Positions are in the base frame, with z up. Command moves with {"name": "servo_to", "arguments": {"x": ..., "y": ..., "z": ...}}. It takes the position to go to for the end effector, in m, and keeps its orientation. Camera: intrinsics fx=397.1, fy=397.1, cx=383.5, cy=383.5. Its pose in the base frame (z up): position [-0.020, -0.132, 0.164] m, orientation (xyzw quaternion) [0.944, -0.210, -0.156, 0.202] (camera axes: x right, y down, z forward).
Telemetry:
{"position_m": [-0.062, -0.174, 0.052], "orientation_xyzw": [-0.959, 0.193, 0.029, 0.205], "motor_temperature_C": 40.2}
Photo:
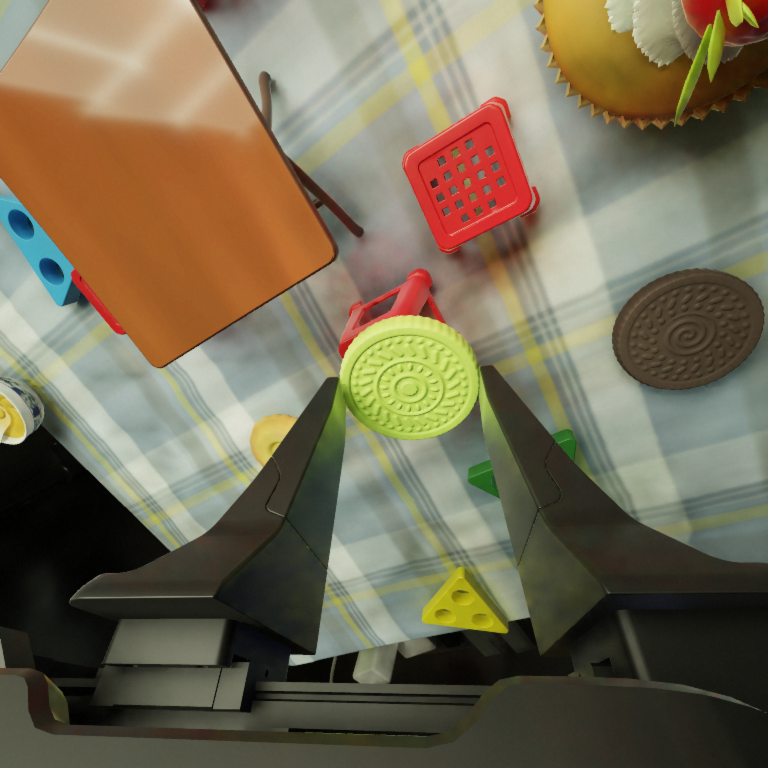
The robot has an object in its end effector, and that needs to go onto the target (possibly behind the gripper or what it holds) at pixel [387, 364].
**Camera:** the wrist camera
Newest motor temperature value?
40.2 C
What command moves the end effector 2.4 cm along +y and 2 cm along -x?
{"name": "servo_to", "arguments": {"x": -0.082, "y": -0.150, "z": 0.052}}
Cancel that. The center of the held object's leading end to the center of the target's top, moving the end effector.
{"name": "servo_to", "arguments": {"x": -0.070, "y": -0.170, "z": 0.045}}
